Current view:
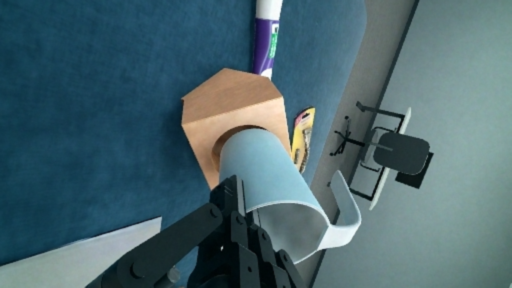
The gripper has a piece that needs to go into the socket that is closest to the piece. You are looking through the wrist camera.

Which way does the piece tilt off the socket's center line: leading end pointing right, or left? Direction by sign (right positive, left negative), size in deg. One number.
2

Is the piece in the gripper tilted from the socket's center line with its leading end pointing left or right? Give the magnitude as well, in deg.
right, 2 deg

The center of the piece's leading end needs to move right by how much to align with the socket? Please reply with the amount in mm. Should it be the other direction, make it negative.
-6.1

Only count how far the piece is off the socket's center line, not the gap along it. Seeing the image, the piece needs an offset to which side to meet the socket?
The left

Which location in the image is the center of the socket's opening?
(245, 154)

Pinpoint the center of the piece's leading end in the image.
(251, 154)

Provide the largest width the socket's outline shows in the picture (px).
68 px

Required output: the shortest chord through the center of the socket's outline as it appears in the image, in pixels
54 px

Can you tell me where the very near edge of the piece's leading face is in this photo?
(244, 129)

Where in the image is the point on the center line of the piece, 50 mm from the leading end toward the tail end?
(260, 188)

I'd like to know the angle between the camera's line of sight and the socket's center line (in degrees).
37 deg

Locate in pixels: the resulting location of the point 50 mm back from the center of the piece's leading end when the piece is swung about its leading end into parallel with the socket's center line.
(262, 188)

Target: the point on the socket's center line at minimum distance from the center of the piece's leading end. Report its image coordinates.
(245, 155)

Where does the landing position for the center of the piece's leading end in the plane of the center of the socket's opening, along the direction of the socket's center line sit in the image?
(251, 153)
